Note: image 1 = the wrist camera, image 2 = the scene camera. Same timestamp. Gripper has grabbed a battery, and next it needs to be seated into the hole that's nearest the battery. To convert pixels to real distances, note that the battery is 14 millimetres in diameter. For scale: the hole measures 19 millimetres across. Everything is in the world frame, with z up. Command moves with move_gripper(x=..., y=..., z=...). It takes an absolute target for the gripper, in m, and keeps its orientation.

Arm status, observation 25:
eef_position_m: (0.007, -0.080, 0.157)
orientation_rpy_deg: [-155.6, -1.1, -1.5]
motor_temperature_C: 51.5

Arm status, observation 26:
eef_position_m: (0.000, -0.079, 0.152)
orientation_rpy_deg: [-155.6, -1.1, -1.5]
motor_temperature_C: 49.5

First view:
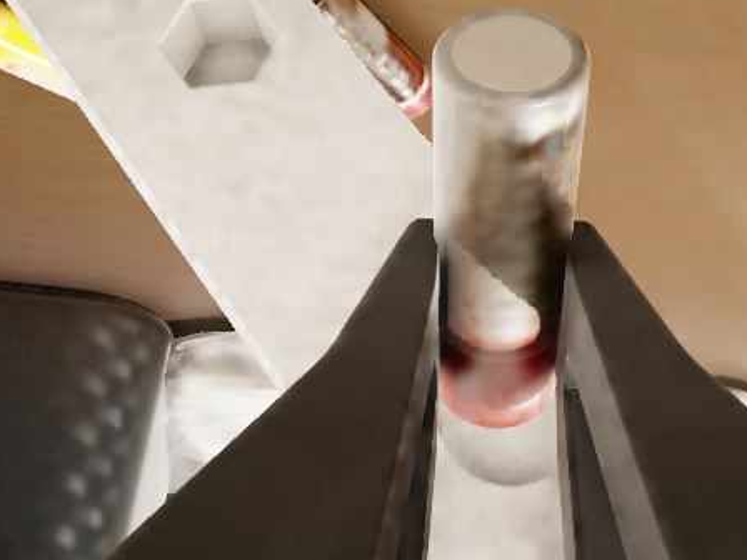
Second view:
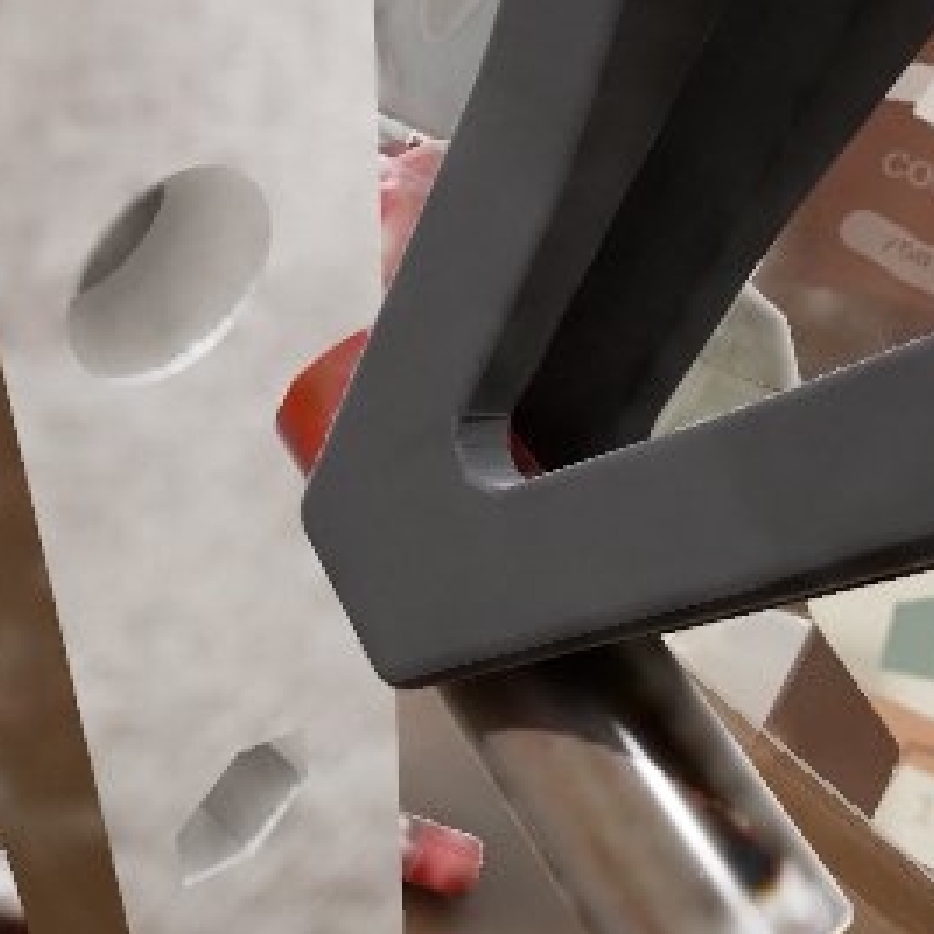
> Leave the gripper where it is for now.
move_gripper(x=0.000, y=-0.079, z=0.152)
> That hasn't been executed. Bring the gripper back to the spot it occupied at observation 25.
move_gripper(x=0.007, y=-0.080, z=0.157)
